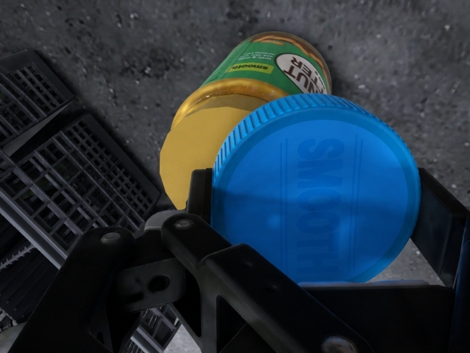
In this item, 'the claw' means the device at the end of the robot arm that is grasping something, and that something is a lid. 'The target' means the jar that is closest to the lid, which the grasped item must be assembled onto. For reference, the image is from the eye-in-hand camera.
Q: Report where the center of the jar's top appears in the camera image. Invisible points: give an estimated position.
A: [231, 179]

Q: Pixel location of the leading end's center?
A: [305, 187]

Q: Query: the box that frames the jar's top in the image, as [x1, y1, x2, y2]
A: [159, 107, 308, 239]

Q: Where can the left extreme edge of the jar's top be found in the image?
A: [159, 154]

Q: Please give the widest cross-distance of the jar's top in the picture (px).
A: 154

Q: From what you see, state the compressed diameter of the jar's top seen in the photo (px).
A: 127

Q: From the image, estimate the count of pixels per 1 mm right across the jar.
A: 2.3

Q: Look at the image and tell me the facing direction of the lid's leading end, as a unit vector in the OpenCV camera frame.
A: [-0.03, -0.36, 0.93]

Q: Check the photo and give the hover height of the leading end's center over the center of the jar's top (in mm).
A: 14.1

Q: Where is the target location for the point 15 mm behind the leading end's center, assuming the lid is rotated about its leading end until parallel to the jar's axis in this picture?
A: [300, 209]

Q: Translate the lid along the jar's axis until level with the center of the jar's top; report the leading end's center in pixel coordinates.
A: [308, 169]

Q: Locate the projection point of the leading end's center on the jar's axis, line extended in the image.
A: [222, 196]

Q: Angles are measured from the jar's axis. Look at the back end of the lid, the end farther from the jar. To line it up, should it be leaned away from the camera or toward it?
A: Away

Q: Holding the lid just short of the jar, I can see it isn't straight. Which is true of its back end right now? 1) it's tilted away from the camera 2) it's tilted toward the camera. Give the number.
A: 2

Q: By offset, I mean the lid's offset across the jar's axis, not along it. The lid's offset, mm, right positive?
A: 29.3 mm

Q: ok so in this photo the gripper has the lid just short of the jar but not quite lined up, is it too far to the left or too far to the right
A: too far to the right

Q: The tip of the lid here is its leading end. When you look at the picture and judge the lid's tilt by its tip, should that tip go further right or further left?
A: The tip should go further right.

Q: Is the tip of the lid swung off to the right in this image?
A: No.

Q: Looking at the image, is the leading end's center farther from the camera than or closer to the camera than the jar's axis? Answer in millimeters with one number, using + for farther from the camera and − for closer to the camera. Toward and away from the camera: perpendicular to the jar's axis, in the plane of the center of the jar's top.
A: -17.2
